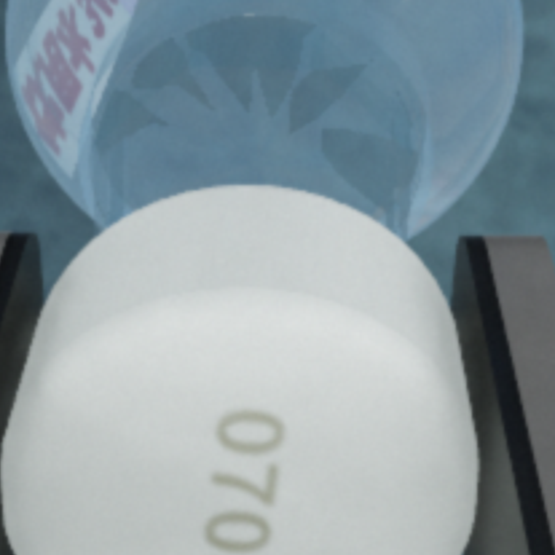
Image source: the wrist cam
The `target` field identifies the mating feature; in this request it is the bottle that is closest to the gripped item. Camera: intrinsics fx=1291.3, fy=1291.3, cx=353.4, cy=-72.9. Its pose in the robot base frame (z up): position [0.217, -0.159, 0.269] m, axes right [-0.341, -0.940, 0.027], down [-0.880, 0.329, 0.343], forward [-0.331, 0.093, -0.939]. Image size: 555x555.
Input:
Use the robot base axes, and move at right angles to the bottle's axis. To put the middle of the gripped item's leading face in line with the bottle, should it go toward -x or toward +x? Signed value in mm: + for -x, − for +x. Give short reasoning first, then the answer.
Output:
Move to the right ≈ -0.6 mm, along [-0.43, -0.90, 0.00]
Move away from the viewer ≈ -8.8 mm, along [-0.90, 0.43, 0.00]
x: -0.6 × -0.43 + -8.8 × -0.9 = 8.2 mm
So: -8.2

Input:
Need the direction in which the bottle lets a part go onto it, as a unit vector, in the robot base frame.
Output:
[0.00, 0.00, -1.00]

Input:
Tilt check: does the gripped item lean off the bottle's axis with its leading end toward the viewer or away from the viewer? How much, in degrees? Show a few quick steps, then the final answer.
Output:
Leading end at (248, 358)
10 mm back along its center line: (244, 443)
If it were straight, that would be at (242, 442)
The difference has a component of 0.7 px away from the viewer
At about 10.25 px/mm, that's 0.7 / 10.25 = 0.1 mm
Its back end leans asin(0.1 / 10) = 1° that way, so its leading end points toward the viewer
So: 1° toward

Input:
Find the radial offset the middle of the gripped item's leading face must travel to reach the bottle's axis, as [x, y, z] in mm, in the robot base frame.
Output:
[8.2, -3.2, 0.0]

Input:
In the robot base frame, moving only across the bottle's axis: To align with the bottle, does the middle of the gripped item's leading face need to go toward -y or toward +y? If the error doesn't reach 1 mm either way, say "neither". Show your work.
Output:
Move to the right ≈ -0.6 mm, along [-0.43, -0.90, 0.00]
Move away from the viewer ≈ -8.8 mm, along [-0.90, 0.43, 0.00]
y: -0.6 × -0.9 + -8.8 × 0.43 = -3.2 mm
So: -y

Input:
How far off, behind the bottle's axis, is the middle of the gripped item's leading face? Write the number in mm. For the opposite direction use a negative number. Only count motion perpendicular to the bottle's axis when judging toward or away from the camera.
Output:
8.8

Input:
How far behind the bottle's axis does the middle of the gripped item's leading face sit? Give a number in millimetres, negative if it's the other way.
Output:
8.8
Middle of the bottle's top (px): (252, 209)
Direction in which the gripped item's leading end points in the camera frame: [-0.04, -0.35, 0.94]
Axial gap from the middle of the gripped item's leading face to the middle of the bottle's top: 9.4 mm
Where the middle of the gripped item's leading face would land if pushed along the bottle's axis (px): (253, 292)
